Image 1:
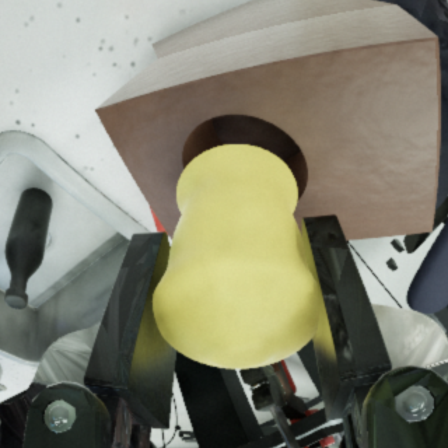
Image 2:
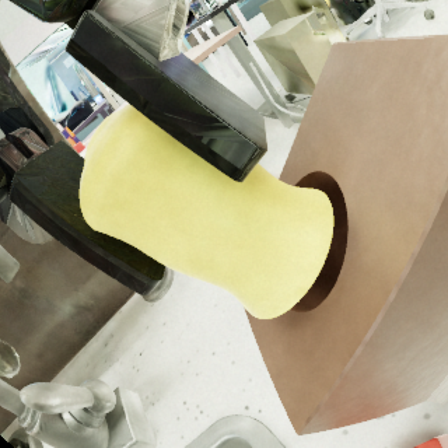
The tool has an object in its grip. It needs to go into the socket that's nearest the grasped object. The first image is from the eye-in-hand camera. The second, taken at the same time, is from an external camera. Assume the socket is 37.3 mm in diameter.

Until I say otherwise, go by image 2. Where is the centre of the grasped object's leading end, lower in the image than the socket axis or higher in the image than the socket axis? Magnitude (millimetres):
3.6 mm lower
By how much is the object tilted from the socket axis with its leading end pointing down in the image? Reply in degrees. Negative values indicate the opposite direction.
+16
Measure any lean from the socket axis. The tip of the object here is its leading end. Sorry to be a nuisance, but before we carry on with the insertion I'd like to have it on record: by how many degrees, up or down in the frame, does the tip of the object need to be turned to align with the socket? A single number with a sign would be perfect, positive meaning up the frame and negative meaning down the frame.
+16°
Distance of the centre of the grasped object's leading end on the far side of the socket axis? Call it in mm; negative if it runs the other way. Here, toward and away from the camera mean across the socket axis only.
-3.1
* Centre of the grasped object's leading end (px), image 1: (237, 198)
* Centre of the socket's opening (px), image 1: (243, 171)
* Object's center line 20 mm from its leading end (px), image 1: (237, 247)
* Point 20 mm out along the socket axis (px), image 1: (224, 222)
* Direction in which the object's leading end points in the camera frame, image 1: [-0.04, -0.49, 0.87]
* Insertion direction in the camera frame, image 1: [0.20, -0.60, 0.77]
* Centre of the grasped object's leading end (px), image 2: (283, 251)
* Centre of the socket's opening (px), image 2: (302, 240)
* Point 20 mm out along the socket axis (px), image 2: (228, 225)
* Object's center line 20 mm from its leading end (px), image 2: (211, 211)
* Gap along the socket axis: 6.3 mm
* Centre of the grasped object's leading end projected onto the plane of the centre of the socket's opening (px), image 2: (306, 255)
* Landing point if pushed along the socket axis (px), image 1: (242, 184)
